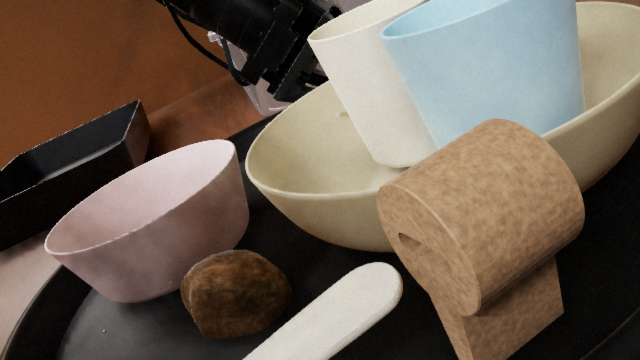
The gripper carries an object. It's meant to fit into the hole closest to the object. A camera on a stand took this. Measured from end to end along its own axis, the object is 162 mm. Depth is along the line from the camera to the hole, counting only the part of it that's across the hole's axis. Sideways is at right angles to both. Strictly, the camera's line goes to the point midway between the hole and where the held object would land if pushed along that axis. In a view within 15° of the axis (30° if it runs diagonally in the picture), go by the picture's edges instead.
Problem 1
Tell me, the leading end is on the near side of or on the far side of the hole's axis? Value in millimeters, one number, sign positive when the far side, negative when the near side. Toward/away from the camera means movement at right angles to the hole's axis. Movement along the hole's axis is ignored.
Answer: 10
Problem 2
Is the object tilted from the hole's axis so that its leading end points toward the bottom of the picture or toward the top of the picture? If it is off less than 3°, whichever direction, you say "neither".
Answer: Up
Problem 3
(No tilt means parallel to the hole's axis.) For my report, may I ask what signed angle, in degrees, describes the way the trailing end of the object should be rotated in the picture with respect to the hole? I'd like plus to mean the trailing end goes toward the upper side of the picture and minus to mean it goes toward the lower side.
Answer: +5°
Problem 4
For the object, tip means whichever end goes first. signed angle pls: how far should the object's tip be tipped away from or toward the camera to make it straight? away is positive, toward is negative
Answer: +3°
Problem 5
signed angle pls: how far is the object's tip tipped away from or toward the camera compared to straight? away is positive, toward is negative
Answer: -3°
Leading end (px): (394, 268)
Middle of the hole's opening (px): (422, 250)
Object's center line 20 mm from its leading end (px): (340, 312)
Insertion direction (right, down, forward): [0.83, -0.50, 0.27]
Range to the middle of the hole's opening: 14.6 cm
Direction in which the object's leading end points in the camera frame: [0.78, -0.58, 0.24]
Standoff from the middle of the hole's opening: 7 mm
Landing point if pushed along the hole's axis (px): (411, 255)
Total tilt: 6°
